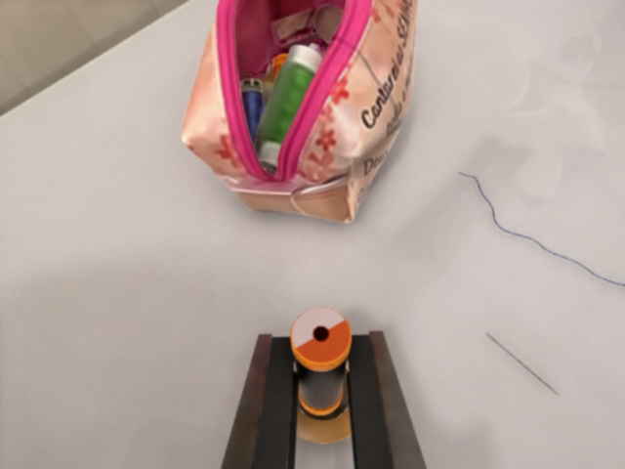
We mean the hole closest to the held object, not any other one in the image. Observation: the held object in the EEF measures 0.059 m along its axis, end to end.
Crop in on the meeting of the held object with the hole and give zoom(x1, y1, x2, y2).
zoom(240, 269, 440, 469)
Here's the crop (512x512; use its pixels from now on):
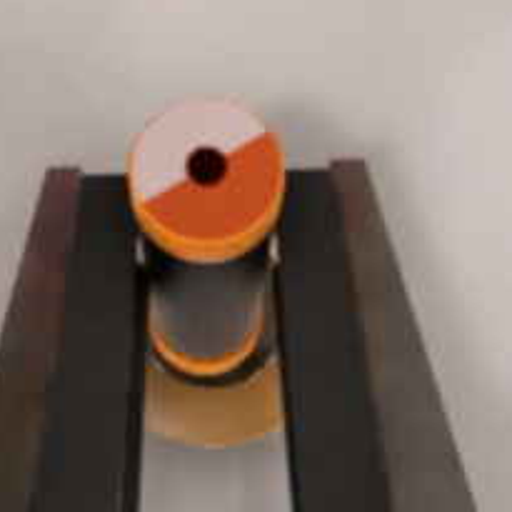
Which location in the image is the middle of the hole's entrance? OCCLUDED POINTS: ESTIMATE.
(209, 290)
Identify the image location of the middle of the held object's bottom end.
(205, 316)
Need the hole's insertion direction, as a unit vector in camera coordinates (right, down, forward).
[0.02, 0.42, 0.91]
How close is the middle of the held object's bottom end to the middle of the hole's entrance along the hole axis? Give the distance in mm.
Unclear when looking along the axis: about 0 to 7 mm. A look from the side would help.
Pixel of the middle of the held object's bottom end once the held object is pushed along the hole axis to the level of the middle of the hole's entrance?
(205, 317)
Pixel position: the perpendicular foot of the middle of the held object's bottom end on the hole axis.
(209, 289)
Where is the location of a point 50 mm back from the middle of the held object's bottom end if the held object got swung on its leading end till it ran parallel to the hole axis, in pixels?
(204, 291)
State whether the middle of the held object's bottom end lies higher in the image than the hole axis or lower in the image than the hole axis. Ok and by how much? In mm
Lower, 4.0 mm
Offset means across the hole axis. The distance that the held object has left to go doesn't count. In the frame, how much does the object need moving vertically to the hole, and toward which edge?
4.0 mm, toward the top edge
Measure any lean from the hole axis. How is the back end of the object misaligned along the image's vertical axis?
Tilted up
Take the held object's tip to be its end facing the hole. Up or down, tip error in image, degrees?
Down 12°
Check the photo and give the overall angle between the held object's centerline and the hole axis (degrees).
12°
